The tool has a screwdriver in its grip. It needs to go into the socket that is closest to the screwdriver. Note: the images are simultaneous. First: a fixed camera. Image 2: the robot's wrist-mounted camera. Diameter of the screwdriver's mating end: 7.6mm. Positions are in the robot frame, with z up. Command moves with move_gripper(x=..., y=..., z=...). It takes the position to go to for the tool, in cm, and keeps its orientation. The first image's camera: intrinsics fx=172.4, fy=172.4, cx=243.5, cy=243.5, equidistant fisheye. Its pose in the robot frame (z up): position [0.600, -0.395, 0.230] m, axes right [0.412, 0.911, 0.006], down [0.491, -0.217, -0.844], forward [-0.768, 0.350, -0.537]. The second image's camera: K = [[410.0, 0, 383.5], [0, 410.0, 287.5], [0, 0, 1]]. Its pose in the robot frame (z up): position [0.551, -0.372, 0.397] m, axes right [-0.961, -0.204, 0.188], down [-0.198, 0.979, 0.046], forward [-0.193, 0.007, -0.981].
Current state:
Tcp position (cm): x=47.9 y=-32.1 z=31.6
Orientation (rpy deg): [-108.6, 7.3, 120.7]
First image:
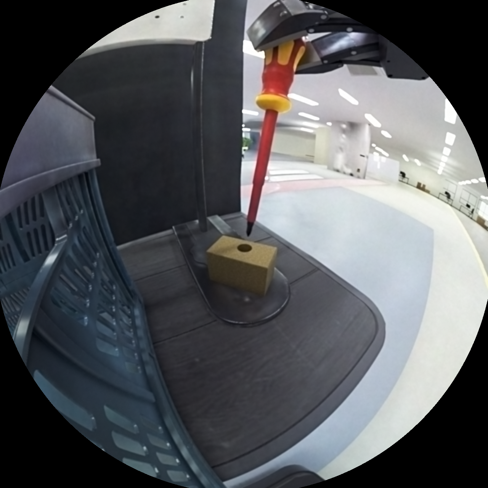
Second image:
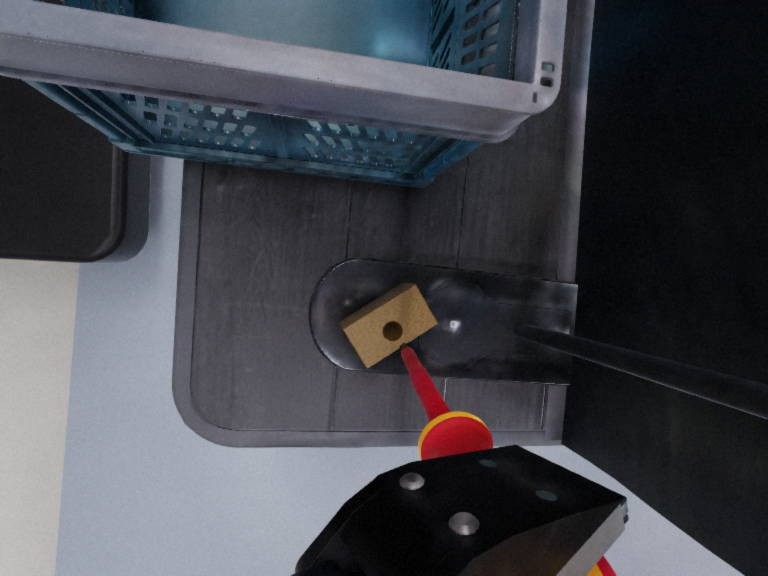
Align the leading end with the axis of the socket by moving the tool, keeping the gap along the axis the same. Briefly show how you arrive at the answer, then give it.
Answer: Now at x=47.9 y=-32.1 z=31.6
Move by x=0.6 y=-0.6 z=0.0
x: 47.9 + 0.6 = 48.5
y: -32.1 - 0.6 = -32.7
z: 31.6 + 0.0 = 31.6
Final answer: move_gripper(x=48.5, y=-32.7, z=31.6)
